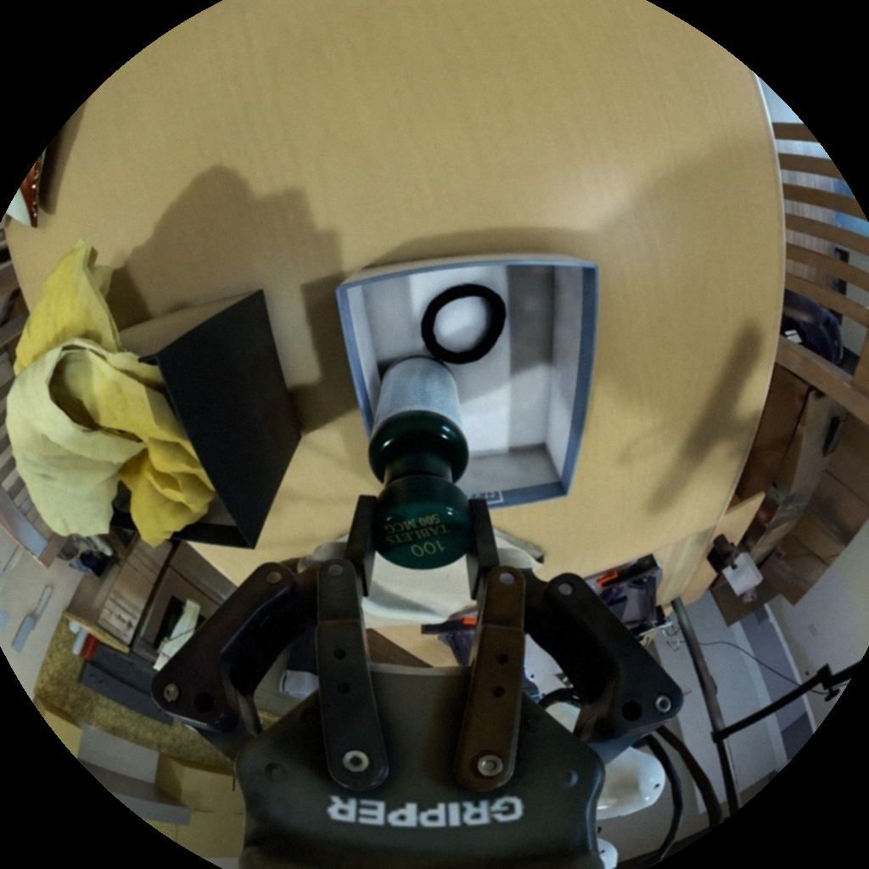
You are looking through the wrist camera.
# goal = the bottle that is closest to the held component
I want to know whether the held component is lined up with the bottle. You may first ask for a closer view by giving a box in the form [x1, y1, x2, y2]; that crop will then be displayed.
[320, 450, 470, 600]
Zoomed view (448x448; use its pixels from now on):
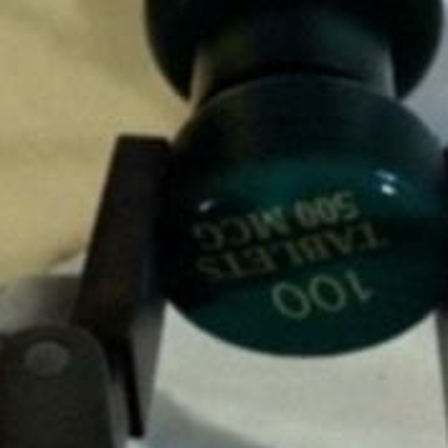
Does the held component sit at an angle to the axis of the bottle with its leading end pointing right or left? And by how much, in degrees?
0°
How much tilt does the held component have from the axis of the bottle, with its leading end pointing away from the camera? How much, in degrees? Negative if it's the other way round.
+4
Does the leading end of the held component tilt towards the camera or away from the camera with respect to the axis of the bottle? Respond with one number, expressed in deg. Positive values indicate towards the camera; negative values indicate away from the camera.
-4
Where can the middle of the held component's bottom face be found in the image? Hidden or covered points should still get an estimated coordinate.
(304, 180)
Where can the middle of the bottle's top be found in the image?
(292, 140)
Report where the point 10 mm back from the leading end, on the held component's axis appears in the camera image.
(304, 233)
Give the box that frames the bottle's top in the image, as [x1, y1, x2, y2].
[188, 62, 398, 208]
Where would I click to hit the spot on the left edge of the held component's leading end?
(165, 178)
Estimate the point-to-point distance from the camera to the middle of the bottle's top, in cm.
14.7 cm
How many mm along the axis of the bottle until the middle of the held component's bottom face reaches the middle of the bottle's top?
8.2 mm
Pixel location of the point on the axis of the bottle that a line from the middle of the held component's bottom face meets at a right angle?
(292, 182)
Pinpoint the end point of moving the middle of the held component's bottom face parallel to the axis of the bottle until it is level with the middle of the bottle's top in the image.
(304, 139)
